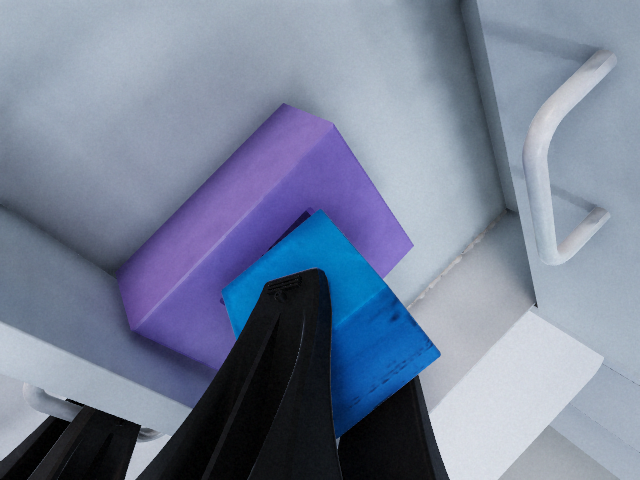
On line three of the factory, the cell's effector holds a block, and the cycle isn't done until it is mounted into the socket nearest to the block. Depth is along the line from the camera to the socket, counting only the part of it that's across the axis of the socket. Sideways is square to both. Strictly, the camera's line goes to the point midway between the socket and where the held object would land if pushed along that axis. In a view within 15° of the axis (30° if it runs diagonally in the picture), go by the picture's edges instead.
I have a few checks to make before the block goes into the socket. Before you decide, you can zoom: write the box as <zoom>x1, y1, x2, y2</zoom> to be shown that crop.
<zoom>140, 60, 450, 370</zoom>
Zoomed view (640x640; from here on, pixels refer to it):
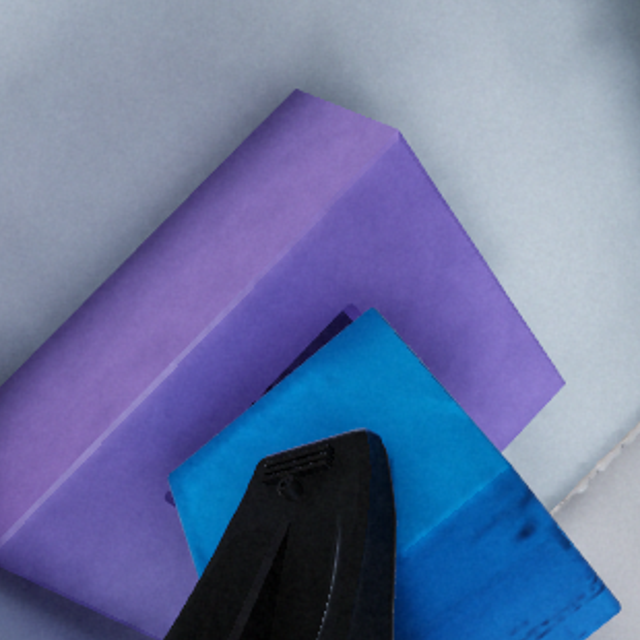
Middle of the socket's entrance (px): [330, 462]
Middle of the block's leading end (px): [339, 459]
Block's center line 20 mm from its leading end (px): [379, 525]
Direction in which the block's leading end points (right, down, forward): [-0.38, -0.51, 0.77]
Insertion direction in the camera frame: [-0.52, -0.43, 0.74]
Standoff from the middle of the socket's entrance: 7 mm
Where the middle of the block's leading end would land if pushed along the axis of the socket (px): [321, 440]
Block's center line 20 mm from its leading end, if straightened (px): [394, 516]
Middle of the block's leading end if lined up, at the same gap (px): [348, 481]

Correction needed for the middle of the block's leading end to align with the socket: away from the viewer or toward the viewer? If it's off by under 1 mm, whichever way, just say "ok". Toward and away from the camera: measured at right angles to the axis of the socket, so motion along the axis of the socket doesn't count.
Away

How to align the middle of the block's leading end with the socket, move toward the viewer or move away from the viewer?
Away

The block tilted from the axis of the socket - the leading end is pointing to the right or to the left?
Right

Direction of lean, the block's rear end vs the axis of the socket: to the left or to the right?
Left

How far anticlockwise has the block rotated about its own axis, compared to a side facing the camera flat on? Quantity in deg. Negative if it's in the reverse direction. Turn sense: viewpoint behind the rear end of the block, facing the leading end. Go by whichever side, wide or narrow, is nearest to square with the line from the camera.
11
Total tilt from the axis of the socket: 9°
